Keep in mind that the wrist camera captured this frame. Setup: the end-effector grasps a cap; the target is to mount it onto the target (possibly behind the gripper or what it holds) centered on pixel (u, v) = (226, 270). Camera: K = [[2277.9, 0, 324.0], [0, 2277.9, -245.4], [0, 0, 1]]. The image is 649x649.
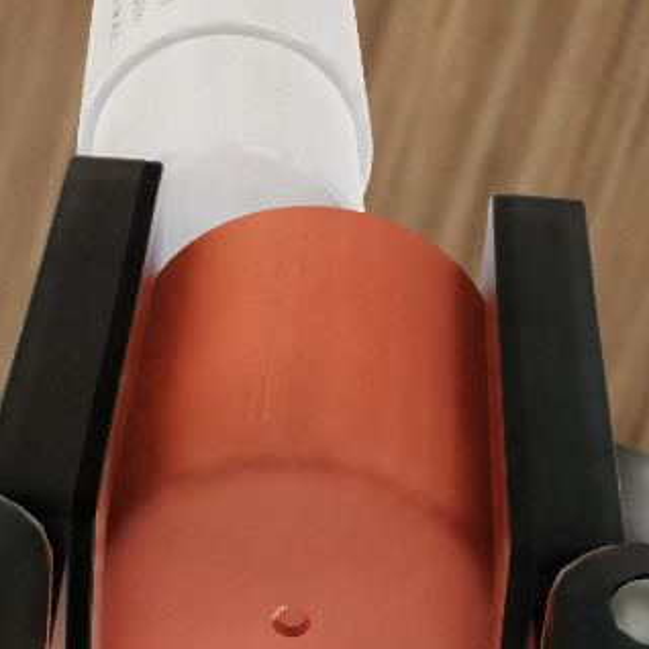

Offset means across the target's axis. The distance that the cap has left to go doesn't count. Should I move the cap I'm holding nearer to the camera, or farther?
I should move it farther.
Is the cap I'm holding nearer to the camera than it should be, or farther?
It's nearer than it should be.
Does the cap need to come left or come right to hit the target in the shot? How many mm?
Left, 6.4 mm
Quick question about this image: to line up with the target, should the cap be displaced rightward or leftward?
It should be displaced leftward.
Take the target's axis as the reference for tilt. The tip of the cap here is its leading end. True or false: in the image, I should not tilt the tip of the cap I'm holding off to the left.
False
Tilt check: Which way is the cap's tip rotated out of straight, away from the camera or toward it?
The tip is rotated 2.8° toward the camera.
